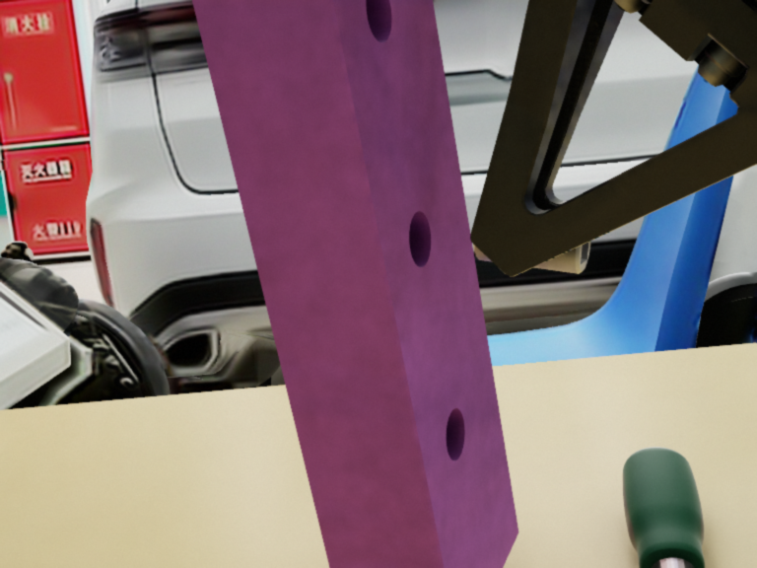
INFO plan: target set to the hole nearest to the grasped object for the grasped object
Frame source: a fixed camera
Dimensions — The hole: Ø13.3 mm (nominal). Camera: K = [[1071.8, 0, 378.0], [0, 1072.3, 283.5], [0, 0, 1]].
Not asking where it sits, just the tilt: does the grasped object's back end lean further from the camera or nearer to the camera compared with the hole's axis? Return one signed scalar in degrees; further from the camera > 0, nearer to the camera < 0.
+2

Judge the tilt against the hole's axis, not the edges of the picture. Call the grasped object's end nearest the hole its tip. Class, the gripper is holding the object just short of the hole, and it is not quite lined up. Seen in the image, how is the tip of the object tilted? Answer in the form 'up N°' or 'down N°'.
up 9°

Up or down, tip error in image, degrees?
Up 9°

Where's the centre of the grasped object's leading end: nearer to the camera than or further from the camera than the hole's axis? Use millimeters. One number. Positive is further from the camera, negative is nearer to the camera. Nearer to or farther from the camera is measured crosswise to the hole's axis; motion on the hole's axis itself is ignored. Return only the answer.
-2.2

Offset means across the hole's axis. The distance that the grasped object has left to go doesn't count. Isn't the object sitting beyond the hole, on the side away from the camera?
No
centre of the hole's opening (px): (420, 239)
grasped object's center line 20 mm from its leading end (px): (567, 245)
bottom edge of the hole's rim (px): (421, 267)
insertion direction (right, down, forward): [-0.91, 0.01, 0.42]
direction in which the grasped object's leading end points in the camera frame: [-0.91, -0.14, 0.38]
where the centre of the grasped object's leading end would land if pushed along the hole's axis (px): (416, 236)
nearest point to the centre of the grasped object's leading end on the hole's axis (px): (484, 237)
